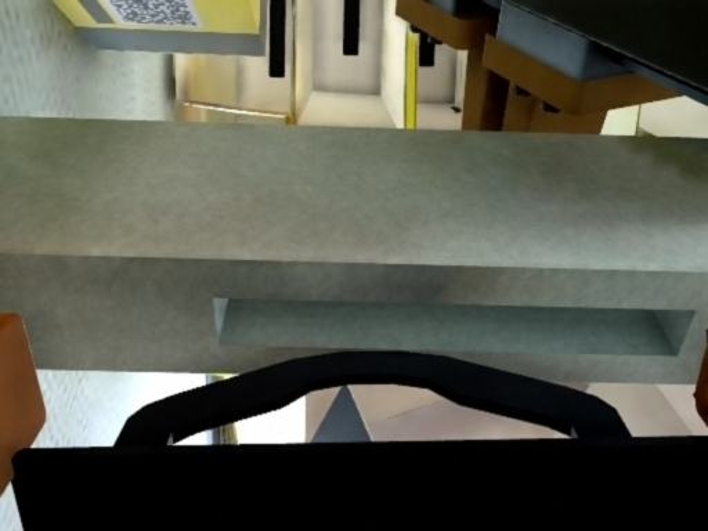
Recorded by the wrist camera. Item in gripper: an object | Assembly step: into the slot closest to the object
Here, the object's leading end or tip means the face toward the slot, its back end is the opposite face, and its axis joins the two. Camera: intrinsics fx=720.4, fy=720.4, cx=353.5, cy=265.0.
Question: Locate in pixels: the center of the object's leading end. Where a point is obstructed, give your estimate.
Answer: [368, 356]

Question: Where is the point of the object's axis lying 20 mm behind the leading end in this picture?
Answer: [372, 462]

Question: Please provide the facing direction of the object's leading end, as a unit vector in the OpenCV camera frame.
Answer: [0.00, -0.38, 0.92]

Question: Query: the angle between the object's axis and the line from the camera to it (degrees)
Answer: 30°

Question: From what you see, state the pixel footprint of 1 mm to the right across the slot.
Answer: 8.5

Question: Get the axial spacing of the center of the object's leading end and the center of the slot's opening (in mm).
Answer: 1.2 mm

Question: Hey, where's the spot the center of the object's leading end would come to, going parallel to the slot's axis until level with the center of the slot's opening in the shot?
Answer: [368, 349]

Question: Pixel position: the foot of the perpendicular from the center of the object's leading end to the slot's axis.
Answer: [454, 334]

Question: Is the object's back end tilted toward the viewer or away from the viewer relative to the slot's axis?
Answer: toward

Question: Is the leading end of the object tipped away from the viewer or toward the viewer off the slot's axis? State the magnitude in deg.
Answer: away, 13°

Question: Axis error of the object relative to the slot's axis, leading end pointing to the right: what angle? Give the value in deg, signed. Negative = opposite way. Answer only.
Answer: -1

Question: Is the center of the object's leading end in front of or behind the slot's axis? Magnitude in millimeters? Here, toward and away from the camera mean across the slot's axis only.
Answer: behind, 2.2 mm

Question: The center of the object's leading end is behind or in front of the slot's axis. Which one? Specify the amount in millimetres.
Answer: behind, 2.2 mm

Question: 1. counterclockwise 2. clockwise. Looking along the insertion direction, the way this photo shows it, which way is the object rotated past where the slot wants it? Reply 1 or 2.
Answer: 1

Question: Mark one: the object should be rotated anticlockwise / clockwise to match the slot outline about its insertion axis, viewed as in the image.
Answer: clockwise
